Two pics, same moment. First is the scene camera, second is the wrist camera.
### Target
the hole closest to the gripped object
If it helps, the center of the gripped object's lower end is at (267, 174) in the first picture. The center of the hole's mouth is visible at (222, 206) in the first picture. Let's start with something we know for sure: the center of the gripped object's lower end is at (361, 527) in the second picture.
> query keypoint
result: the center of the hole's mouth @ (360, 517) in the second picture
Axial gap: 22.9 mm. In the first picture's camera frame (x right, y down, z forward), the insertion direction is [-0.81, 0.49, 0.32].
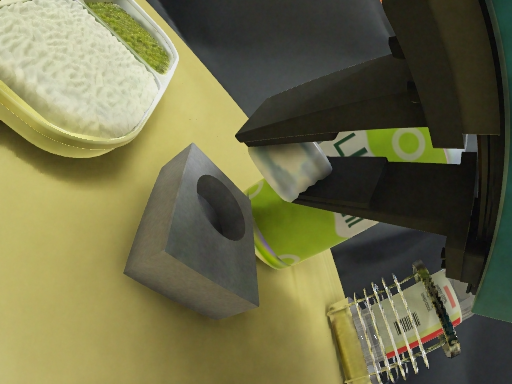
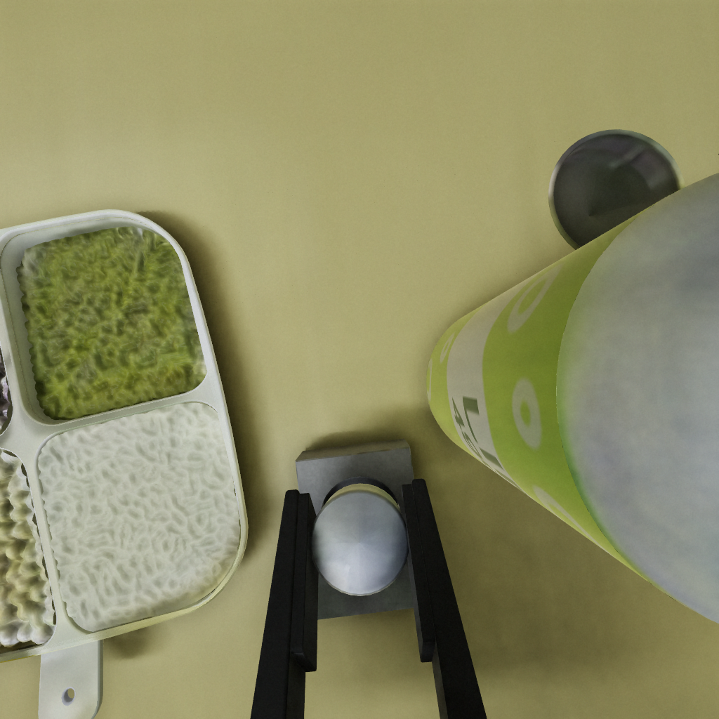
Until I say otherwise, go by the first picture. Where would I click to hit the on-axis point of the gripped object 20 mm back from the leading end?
(307, 145)

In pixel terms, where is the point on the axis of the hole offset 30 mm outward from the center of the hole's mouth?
(282, 170)

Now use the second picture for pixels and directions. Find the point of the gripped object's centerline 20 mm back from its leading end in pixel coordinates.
(359, 540)

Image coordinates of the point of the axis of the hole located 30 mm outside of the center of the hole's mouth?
(360, 548)

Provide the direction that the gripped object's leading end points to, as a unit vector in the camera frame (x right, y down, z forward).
[0.03, 0.19, 0.98]

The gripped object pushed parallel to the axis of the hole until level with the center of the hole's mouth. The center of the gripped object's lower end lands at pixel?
(361, 506)

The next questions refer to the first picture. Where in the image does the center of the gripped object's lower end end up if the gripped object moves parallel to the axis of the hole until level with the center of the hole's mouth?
(224, 201)

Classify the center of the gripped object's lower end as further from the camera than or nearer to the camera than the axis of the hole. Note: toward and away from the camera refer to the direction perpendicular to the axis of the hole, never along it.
Further

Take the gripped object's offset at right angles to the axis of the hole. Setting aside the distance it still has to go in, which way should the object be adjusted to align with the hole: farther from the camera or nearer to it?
Nearer

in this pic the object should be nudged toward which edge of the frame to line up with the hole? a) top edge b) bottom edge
b

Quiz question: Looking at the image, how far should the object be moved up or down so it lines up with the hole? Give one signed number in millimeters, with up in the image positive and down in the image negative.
-2 mm

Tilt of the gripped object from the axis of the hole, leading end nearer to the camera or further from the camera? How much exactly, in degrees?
Nearer, 7°

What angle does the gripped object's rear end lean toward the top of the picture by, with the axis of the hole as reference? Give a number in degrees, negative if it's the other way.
5

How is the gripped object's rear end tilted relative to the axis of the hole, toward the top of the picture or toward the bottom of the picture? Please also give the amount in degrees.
Up, 5°
